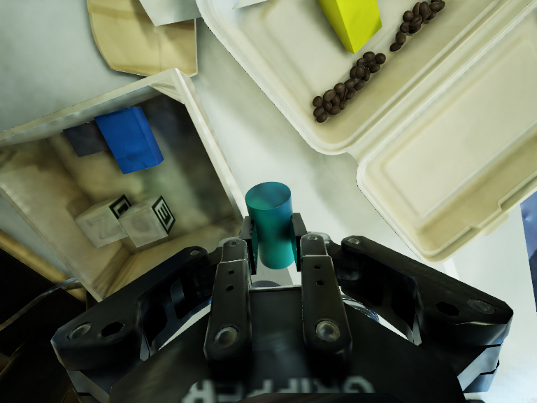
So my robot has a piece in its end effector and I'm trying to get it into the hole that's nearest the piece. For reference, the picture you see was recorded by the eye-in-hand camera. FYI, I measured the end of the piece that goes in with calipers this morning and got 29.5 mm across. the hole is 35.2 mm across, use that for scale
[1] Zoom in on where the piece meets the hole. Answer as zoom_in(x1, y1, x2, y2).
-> zoom_in(220, 140, 400, 320)
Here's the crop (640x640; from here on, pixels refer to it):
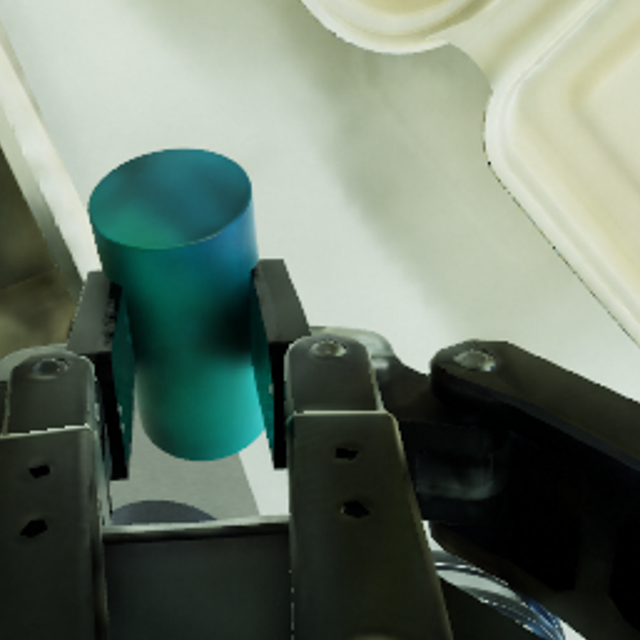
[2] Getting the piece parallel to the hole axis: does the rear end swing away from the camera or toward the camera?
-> away
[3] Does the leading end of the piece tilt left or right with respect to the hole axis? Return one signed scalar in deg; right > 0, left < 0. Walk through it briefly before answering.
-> Leading end at (205, 405)
50 mm back along its center line: (174, 231)
If it were straight, that would be at (242, 192)
The difference has a component of 58.6 px left
At about 5.25 px/mm, that's 58.6 / 5.25 = 11.2 mm
Its rear end leans asin(11.2 / 50) = 13° that way, so its leading end points right
So: 13
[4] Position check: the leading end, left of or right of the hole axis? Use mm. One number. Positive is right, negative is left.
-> 3.2
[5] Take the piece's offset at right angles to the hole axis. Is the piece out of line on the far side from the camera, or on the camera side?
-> On the far side from the camera, 5.6 mm.
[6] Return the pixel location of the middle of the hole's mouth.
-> (166, 551)
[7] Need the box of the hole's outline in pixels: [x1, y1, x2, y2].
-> [89, 499, 242, 613]
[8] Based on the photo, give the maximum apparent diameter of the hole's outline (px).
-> 154 px
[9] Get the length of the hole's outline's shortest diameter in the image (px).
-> 111 px
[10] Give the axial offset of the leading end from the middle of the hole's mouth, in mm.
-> 36.5 mm
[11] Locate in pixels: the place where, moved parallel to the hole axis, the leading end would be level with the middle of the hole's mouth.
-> (183, 537)
